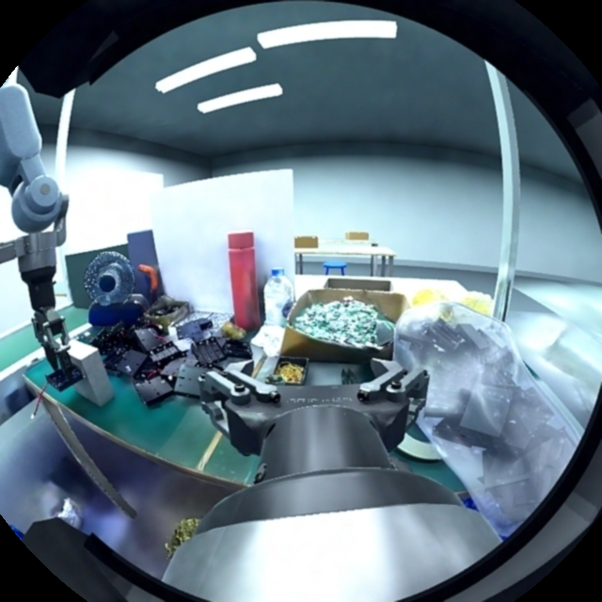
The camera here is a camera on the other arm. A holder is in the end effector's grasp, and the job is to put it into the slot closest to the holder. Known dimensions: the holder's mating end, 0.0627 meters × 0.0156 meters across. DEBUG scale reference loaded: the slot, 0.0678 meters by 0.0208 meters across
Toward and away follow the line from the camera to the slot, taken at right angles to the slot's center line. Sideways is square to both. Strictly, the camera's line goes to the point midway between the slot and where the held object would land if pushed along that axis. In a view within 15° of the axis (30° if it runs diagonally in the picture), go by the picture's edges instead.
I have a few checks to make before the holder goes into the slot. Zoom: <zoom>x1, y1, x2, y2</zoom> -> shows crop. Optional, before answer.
<zoom>20, 330, 120, 430</zoom>
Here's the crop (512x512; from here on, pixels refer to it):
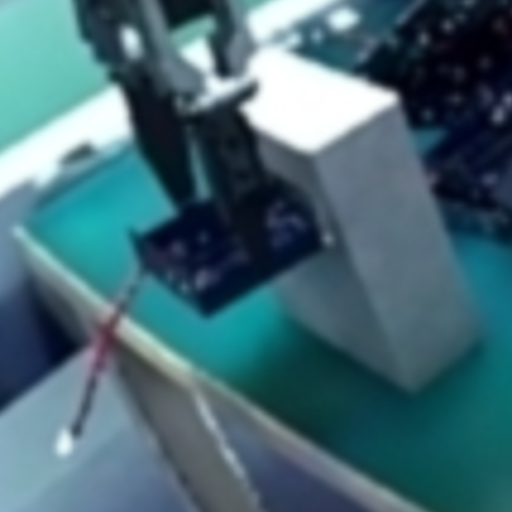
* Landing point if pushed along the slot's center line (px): (286, 203)

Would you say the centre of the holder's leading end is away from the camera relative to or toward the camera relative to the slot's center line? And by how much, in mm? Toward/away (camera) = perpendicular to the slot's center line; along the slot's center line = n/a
Can't tell exactly from this view: somewhere between 13.0 mm toward and 13.0 mm away. A closer look or another angle would help.

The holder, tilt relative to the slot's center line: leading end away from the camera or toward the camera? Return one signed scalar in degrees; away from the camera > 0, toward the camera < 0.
2
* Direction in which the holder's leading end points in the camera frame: [0.21, -0.24, 0.95]
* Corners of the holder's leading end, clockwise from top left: (241, 166), (314, 208), (327, 247), (253, 203)
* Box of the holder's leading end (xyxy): [241, 166, 327, 247]

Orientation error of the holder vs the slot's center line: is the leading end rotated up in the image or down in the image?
Down

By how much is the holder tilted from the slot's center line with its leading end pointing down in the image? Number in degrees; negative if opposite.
4
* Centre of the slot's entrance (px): (281, 196)
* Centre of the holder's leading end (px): (282, 206)
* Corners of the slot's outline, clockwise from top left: (236, 151), (311, 192), (331, 243), (254, 198)

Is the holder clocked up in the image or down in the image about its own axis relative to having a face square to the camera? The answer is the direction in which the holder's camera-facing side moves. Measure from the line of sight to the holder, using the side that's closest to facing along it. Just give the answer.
Down
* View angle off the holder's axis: 70°
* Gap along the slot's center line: 2.3 mm
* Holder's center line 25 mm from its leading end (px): (232, 233)
